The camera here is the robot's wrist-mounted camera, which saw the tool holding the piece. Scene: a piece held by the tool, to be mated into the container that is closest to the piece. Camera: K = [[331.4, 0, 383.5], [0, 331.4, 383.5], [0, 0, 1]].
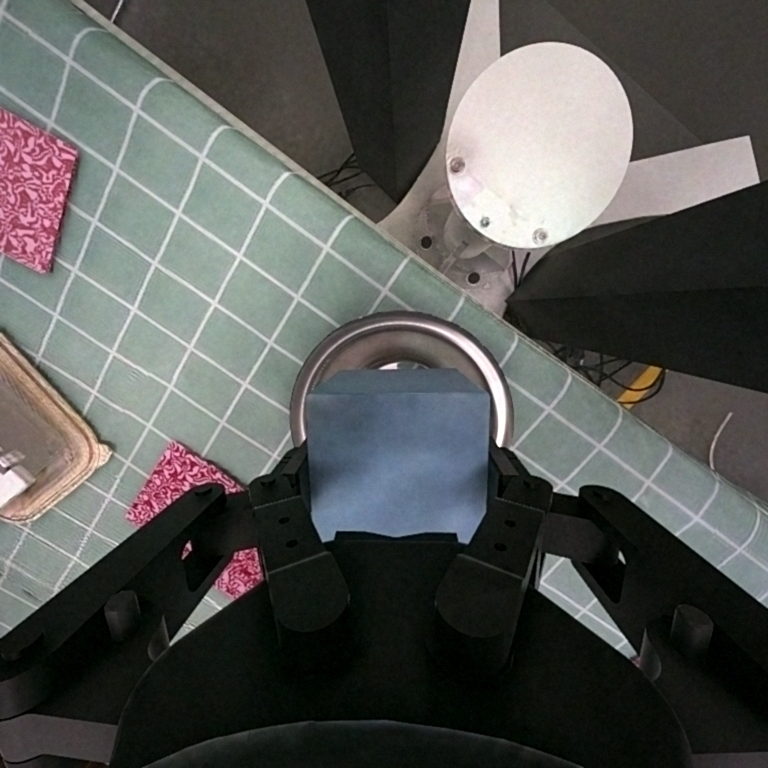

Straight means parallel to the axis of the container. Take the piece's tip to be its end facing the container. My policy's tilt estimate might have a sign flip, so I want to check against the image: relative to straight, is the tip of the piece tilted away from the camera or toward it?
The tip is tilted away from the camera.
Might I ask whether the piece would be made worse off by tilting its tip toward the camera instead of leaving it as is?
No
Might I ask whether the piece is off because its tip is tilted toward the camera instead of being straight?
No
